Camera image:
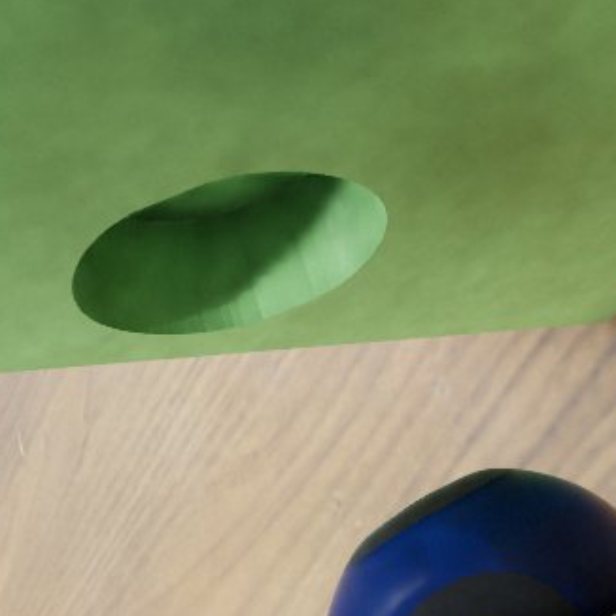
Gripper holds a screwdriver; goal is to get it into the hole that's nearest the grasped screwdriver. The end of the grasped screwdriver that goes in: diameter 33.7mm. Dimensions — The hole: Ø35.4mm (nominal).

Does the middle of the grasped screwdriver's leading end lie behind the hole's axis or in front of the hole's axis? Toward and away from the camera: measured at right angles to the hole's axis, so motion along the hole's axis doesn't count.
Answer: In front
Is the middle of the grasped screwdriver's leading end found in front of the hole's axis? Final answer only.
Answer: Yes
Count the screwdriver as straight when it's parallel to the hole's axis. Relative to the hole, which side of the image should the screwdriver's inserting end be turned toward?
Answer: Right
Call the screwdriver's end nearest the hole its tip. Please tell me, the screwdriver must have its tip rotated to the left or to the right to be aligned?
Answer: To the right.
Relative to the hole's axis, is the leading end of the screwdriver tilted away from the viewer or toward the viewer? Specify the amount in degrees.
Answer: 9° toward
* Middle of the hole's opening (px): (238, 262)
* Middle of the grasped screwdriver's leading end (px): (417, 499)
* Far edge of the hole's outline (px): (263, 320)
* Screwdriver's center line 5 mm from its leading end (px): (443, 545)
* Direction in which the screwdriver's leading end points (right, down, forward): [-0.51, -0.84, 0.18]
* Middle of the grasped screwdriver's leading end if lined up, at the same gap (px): (321, 545)
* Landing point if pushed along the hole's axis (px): (320, 214)
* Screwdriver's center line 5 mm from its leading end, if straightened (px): (434, 549)
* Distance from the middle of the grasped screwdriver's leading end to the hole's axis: 11.7 mm
